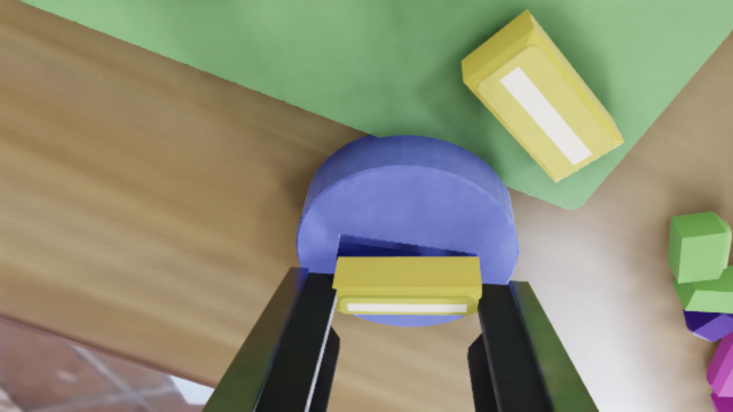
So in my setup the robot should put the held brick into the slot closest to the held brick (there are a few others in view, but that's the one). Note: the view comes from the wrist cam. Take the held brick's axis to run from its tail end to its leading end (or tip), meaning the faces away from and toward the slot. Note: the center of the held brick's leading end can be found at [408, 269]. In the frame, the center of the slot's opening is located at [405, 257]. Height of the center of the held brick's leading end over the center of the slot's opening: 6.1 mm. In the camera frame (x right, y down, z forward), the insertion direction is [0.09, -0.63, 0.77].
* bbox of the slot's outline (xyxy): [335, 234, 477, 279]
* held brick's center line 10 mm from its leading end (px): [406, 301]
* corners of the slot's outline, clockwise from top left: [339, 234], [477, 254], [468, 279], [335, 260]
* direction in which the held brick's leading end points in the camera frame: [0.09, -0.62, 0.78]
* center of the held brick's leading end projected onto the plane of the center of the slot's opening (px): [408, 251]

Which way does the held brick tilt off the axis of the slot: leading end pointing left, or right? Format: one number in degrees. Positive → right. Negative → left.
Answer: 0

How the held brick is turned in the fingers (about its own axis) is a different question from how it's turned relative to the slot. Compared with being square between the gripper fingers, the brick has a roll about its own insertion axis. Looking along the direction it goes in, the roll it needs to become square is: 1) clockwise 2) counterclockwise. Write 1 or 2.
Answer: 1

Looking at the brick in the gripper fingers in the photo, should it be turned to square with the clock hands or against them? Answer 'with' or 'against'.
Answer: with

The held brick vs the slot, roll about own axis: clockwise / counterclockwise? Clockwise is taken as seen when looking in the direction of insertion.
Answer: counterclockwise

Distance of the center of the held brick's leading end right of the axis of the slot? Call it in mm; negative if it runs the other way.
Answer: 0.8

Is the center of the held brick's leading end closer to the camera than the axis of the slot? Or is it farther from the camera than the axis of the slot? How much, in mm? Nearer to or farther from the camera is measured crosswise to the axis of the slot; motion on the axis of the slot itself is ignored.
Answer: closer, 2.2 mm

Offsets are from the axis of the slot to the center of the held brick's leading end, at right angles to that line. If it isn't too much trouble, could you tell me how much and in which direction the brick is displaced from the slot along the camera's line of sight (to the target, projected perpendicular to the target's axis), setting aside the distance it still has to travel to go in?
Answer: 2.2 mm toward the camera

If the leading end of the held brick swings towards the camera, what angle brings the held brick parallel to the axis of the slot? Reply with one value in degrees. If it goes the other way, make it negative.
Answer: 1
